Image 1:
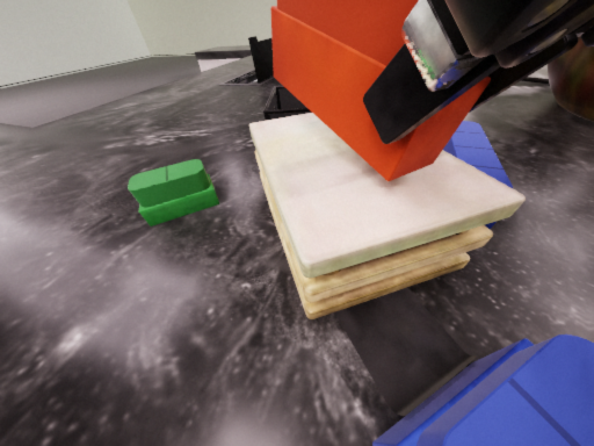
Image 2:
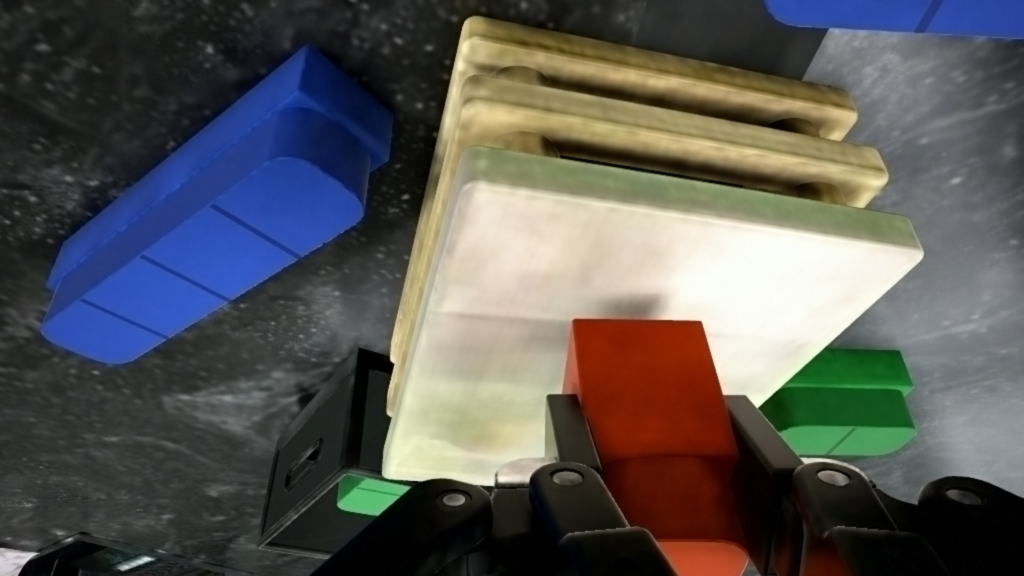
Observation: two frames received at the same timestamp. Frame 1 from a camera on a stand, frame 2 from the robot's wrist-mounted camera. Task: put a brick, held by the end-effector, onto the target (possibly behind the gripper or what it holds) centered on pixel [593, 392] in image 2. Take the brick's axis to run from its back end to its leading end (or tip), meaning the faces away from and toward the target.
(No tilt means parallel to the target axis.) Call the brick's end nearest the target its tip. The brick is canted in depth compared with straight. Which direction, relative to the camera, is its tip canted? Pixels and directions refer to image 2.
Away from the camera

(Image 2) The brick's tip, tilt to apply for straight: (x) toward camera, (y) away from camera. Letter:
x

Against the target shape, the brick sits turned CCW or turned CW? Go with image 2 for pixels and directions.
CCW

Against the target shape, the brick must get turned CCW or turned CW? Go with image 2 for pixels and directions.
CW

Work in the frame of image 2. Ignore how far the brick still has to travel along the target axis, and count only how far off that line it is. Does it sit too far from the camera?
Yes.

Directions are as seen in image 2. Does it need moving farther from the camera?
No.

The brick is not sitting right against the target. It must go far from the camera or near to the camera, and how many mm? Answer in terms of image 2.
Near to the camera, by 8 mm.
